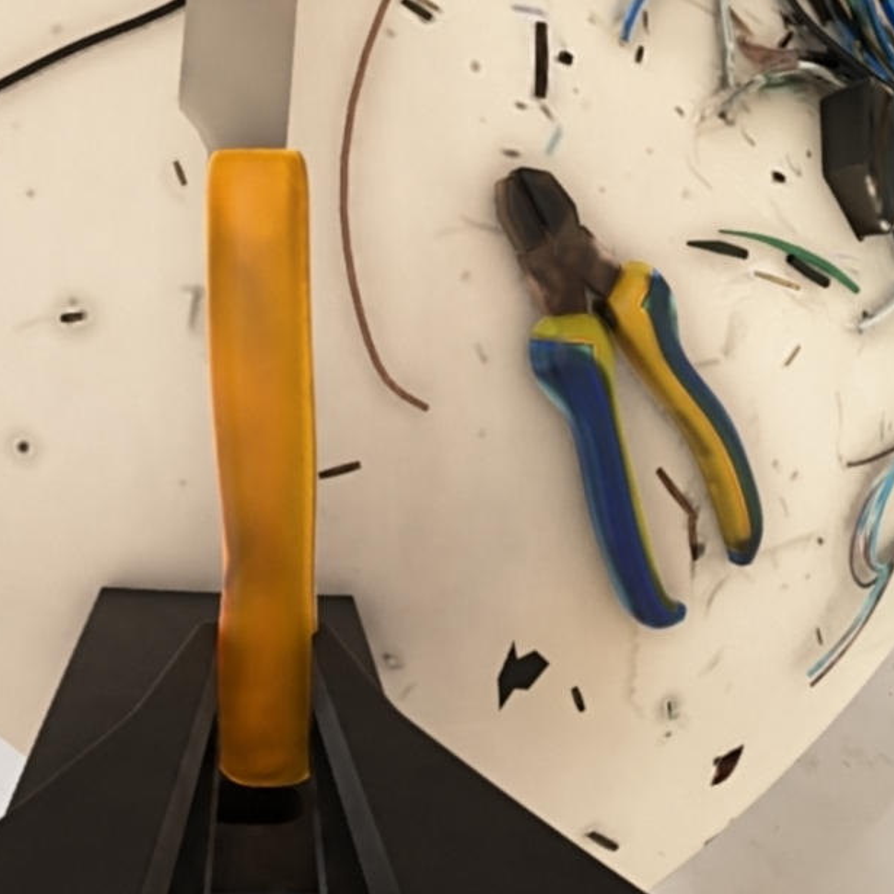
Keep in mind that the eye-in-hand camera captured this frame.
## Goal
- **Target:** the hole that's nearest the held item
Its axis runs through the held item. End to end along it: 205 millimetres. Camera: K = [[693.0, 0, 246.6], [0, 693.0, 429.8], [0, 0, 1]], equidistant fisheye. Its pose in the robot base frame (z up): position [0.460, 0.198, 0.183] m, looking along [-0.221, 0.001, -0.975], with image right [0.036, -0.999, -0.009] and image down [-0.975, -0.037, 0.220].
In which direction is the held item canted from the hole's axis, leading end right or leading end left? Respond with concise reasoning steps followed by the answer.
Leading end at (267, 776)
50 mm back along its center line: (265, 518)
If it were straight, that would be at (283, 518)
The difference has a component of 17.9 px left
At about 6.75 px/mm, that's 17.9 / 6.75 = 2.7 mm
Its back end leans asin(2.7 / 50) = 3° that way, so its leading end points right
So: Right
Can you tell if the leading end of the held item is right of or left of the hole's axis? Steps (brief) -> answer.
Leading end at (267, 776), hole at (248, 801)
Gap along the axis ≈ 4.8 mm
Pushed straight in, it lands at (266, 795)
Its miss has a component of 17.2 px right
Scale that way ≈ 5.53 px/mm
Offset = 17.2 / 5.53 = 3.1 mm
So: Right
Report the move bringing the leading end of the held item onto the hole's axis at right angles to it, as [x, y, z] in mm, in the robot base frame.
[0.0, 3.2, 2.0]
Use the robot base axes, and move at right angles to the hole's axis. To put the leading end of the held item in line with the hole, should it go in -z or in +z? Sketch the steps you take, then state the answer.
Move right ≈ -3.1 mm, along [0.00, -1.00, 0.04]
Move away from the camera ≈ -2.1 mm, along [0.00, -0.04, -1.00]
z: -3.1 × 0.04 + -2.1 × -1.0 = 2.0 mm
So: +z
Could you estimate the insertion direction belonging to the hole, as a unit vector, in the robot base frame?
[-1.00, 0.00, 0.00]
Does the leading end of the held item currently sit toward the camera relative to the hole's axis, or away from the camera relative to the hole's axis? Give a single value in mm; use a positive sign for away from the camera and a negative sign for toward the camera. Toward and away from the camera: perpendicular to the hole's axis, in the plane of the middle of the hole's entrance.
2.1
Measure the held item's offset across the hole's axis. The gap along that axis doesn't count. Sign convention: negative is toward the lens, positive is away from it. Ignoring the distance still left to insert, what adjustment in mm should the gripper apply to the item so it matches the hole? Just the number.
-2.1
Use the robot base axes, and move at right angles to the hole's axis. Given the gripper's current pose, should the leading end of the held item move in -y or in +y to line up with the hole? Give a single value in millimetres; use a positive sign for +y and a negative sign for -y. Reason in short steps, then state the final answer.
Move right ≈ -3.1 mm, along [0.00, -1.00, 0.04]
Move away from the camera ≈ -2.1 mm, along [0.00, -0.04, -1.00]
y: -3.1 × -1.0 + -2.1 × -0.04 = 3.2 mm
So: 3.2
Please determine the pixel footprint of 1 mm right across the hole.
5.6
